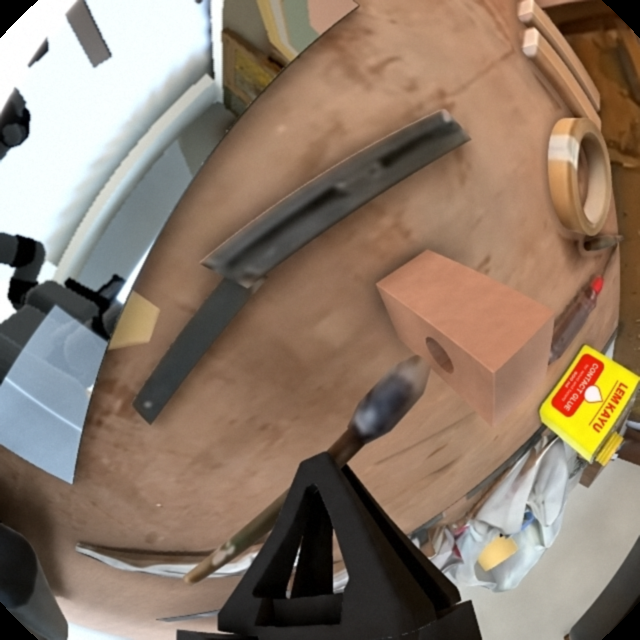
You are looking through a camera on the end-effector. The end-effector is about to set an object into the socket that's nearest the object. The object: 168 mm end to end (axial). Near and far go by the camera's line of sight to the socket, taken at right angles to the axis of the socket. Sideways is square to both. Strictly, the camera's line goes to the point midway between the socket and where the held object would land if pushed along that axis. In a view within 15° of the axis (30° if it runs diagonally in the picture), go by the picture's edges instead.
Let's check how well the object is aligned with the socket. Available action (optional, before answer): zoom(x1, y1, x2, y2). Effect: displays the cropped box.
zoom(290, 250, 490, 450)
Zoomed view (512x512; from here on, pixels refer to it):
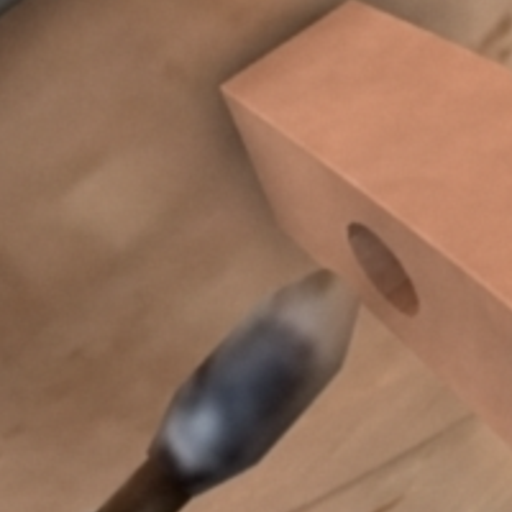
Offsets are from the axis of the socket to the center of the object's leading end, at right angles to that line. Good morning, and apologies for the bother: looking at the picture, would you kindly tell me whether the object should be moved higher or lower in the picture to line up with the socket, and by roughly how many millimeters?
Lower, by 2.2 mm
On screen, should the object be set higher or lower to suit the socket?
lower
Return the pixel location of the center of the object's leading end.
x=341, y=285
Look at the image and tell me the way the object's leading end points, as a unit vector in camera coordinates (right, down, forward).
[0.69, -0.72, 0.12]
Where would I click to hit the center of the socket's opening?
x=382, y=269
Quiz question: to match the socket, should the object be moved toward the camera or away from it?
Away from it
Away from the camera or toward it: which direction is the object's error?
Toward the camera.
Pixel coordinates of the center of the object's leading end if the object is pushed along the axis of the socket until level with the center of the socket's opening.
x=378, y=256
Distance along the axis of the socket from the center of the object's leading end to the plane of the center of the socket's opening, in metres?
0.0081 m
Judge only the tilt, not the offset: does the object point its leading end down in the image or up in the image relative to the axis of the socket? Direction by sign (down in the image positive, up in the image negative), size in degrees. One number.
-13
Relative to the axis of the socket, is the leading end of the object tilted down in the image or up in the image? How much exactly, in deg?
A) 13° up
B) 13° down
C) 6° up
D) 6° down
A
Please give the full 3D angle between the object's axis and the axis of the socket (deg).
13°
